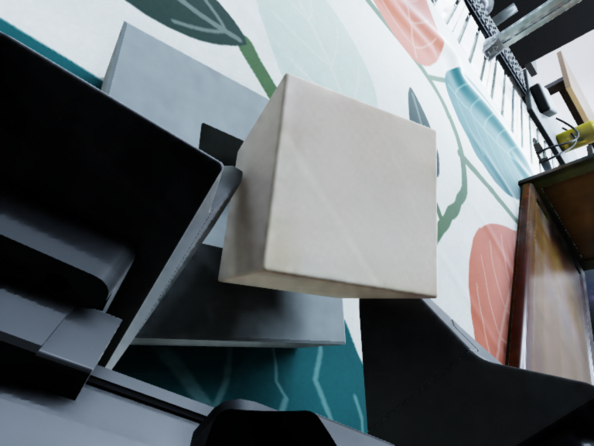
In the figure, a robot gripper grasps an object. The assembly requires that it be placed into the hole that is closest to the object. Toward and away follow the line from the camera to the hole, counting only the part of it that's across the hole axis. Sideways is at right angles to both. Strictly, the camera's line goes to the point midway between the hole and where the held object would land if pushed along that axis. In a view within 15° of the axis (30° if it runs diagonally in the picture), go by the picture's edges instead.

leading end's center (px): (289, 226)
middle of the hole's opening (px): (252, 196)
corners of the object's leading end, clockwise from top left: (237, 151), (347, 180), (339, 298), (216, 283)
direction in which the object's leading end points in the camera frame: [-0.39, 0.19, 0.90]
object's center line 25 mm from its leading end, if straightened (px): (335, 203)
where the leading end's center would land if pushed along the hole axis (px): (270, 235)
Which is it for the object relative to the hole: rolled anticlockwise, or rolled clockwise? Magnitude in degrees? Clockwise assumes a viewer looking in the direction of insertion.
1 degree clockwise
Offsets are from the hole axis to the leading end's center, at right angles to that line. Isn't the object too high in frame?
No
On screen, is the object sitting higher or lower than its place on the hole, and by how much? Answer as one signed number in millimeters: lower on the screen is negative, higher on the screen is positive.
-18.0 mm
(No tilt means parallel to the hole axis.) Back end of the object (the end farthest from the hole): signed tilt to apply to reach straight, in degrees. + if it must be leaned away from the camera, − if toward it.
19°
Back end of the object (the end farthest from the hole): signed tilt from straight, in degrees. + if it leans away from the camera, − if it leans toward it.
-19°
